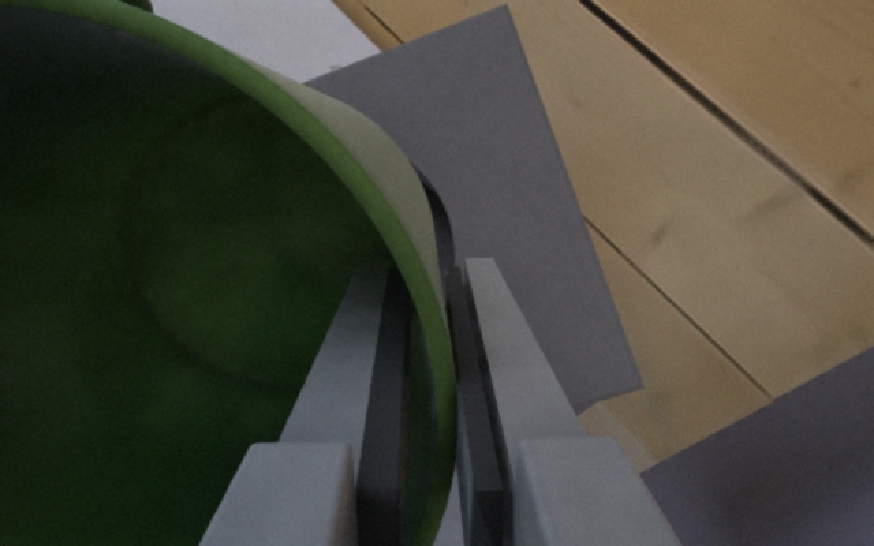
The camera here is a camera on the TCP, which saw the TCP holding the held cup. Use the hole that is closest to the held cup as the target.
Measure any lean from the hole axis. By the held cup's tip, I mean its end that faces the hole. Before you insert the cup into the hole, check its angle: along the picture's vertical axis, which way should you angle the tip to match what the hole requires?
Down
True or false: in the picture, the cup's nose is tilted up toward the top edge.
True
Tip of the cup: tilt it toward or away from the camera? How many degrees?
Toward, 18°
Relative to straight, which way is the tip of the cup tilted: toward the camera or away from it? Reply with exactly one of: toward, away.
away
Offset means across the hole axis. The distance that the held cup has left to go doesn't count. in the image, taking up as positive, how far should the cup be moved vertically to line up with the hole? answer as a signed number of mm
+0.7 mm
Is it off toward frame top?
No
